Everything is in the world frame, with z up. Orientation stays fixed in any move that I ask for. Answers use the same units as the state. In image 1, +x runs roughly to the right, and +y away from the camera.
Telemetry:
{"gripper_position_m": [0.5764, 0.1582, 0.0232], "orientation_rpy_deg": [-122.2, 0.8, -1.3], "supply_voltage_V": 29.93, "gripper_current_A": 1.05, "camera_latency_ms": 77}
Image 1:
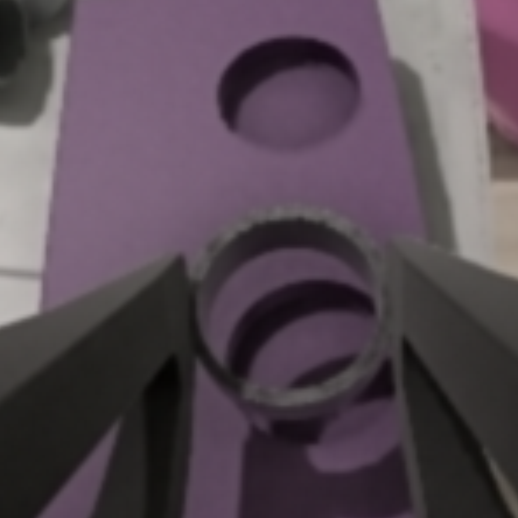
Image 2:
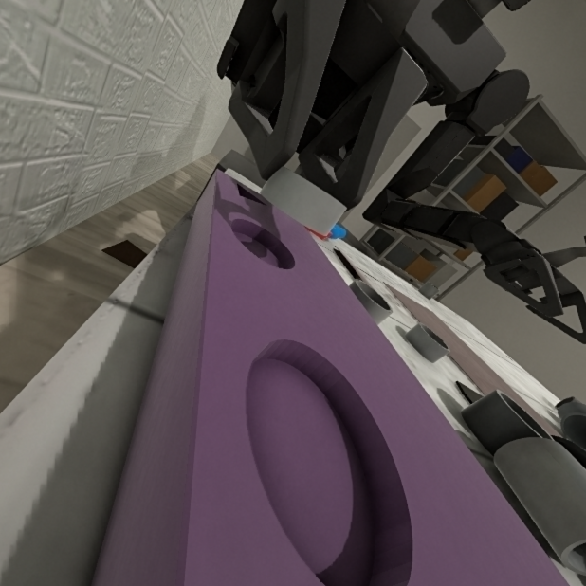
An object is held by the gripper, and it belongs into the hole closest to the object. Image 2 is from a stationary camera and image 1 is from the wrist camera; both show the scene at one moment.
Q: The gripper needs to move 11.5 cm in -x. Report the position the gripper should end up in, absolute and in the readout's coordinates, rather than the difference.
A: [0.4614, 0.1582, 0.0232]
